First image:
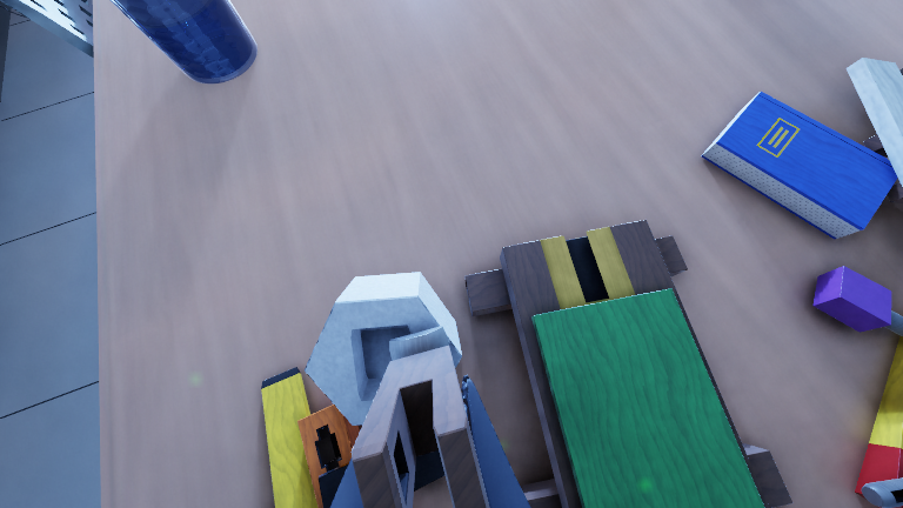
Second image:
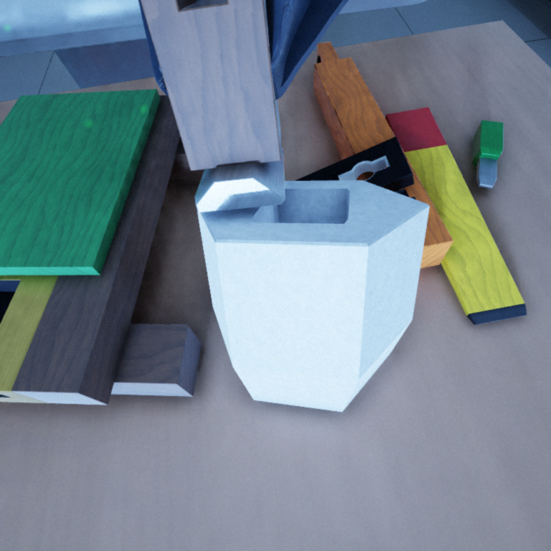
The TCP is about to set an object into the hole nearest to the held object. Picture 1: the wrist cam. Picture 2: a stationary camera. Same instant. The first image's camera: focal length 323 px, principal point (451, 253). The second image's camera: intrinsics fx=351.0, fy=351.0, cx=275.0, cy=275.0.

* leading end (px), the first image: (426, 370)
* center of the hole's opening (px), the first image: (383, 363)
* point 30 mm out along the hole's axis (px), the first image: (373, 406)
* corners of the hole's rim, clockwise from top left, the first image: (349, 329), (409, 324), (416, 396), (359, 401)
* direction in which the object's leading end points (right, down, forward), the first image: [-0.07, 0.04, 1.00]
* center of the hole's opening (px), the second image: (305, 203)
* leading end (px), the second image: (244, 182)
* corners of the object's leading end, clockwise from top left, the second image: (213, 163), (283, 155), (285, 207), (195, 216)
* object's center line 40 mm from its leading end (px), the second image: (216, 35)
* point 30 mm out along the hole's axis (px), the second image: (303, 97)
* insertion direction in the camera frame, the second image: [0.05, 0.88, 0.46]
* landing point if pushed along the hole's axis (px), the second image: (246, 201)
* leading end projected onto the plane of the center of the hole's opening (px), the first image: (426, 363)

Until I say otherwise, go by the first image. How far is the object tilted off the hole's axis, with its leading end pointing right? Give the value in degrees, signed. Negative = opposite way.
2.1

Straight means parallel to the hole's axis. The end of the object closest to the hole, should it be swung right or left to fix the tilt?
It should be swung left.

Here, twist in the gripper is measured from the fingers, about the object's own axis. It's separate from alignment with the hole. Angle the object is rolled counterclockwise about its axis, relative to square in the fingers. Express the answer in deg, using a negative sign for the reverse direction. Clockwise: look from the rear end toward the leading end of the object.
12.9

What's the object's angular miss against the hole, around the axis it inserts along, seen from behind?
9.9 degrees counterclockwise

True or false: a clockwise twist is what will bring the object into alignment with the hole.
True

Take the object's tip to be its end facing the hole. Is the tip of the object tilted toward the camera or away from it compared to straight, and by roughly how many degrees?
Away from the camera, 14.3°

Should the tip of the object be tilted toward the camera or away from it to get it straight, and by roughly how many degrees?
Toward the camera, 14.3°

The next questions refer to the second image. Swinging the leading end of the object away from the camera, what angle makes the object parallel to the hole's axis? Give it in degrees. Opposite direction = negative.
-13.9
